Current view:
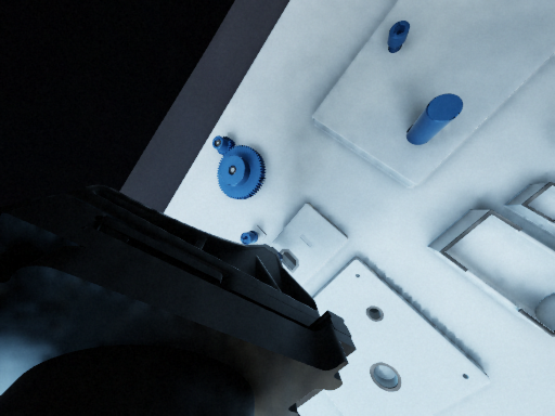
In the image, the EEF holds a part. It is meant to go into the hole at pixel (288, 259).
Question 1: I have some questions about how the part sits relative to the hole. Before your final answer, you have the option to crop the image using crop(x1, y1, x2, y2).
crop(230, 190, 340, 300)
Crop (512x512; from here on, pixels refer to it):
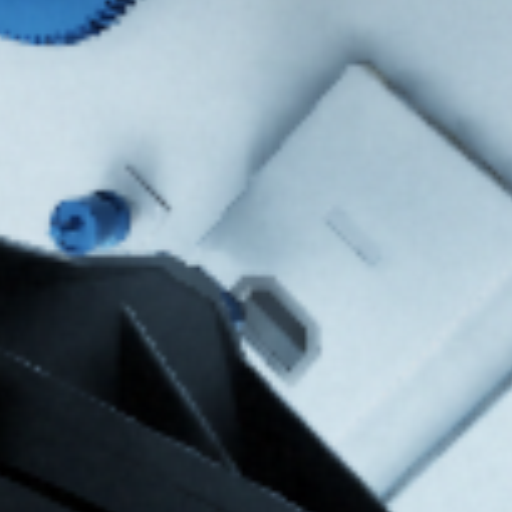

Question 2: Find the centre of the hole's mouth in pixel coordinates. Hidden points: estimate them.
(273, 324)

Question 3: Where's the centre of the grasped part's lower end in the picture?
(210, 298)

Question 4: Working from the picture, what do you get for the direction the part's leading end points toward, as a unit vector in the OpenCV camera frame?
[0.42, 0.07, 0.91]

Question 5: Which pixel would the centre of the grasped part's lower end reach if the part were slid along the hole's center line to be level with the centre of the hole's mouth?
(233, 285)

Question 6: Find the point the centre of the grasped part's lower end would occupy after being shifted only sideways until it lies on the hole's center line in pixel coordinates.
(252, 340)

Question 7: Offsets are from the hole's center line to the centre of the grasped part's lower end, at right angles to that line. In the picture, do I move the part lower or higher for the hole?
Move it lower in the picture.

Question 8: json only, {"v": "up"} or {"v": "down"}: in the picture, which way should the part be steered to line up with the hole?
{"v": "down"}

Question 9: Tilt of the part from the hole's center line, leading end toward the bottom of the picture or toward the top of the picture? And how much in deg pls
Hard to tell from this view: somewhere between 9° up and 28° down. A closer look or another angle would help.

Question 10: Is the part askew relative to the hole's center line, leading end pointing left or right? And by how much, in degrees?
Hard to tell from this view: probably between 30° left and 7° right. I'd look again from closer, or from another side.

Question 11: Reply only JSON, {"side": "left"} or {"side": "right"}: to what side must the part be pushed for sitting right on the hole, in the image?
{"side": "right"}

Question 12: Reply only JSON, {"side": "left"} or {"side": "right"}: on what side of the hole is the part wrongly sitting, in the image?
{"side": "left"}
